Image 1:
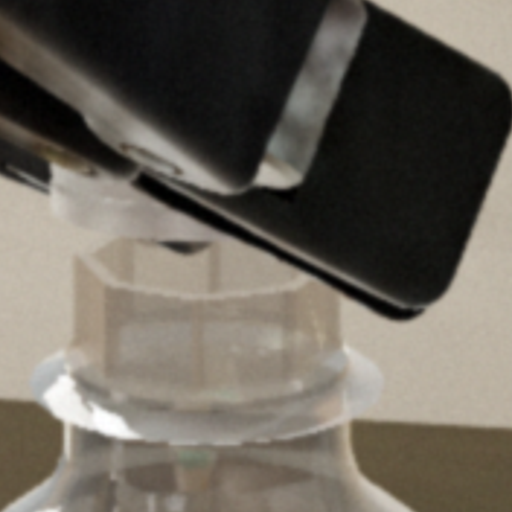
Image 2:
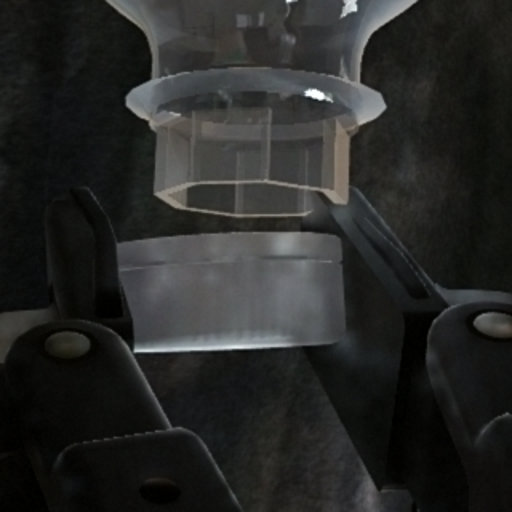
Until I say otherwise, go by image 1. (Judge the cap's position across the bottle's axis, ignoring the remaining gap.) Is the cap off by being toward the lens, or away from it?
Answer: Toward the lens, 4.9 mm.

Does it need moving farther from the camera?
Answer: Yes.

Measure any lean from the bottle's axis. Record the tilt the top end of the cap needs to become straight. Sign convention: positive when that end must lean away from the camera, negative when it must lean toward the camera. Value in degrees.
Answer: -7°

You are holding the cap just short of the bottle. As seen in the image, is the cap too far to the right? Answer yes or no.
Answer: Yes

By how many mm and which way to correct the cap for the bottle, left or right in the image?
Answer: 0.8 mm left

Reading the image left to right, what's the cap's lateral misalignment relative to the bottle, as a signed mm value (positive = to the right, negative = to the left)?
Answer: +0.8 mm
